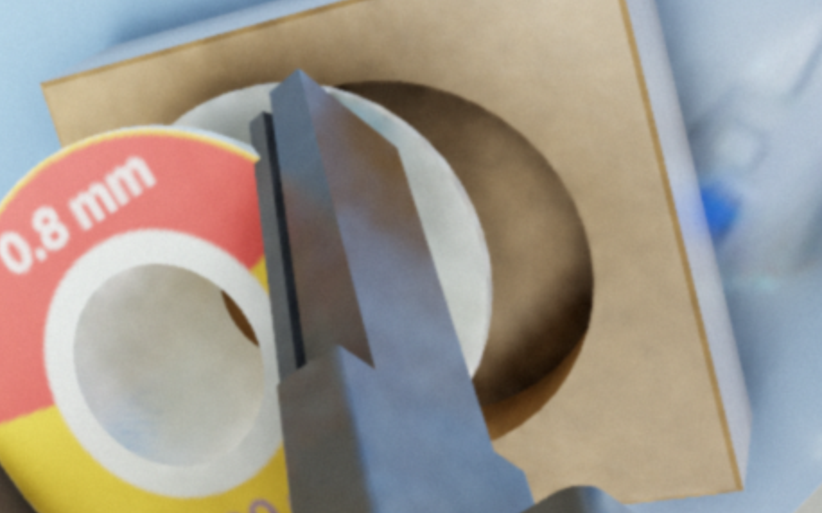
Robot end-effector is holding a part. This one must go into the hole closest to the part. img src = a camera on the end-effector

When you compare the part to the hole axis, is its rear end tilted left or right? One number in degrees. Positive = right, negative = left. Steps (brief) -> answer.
Leading end at [296, 281]
30 mm back along its center line: [197, 346]
If it were straight, that would be at [212, 376]
The difference has a component of 15.9 px left
At about 8.74 px/mm, that's 15.9 / 8.74 = 1.8 mm
Its rear end leans asin(1.8 / 30) = 3° that way, so its leading end points right
Answer: -3
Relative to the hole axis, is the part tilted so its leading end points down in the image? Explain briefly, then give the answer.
Leading end at [296, 281]
30 mm back along its center line: [197, 346]
If it were straight, that would be at [212, 376]
The difference has a component of 27.6 px up in the image
At about 8.39 px/mm, that's 27.6 / 8.39 = 3.3 mm
Its rear end leans asin(3.3 / 30) = 6° that way, so its leading end points down in the image
Answer: Yes
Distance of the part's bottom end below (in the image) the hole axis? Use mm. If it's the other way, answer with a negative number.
-0.2
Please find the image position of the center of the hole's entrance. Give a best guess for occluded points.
[389, 276]
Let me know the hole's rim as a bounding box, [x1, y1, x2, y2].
[202, 81, 592, 456]
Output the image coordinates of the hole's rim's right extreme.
[592, 303]
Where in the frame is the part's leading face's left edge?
[118, 254]
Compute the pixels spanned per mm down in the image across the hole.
7.4
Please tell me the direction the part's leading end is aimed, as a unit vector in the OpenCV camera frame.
[0.40, -0.24, 0.88]
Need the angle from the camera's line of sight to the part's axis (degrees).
25
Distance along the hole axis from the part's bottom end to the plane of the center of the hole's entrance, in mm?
6.2 mm
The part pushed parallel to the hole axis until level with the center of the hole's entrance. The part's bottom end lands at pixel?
[310, 265]
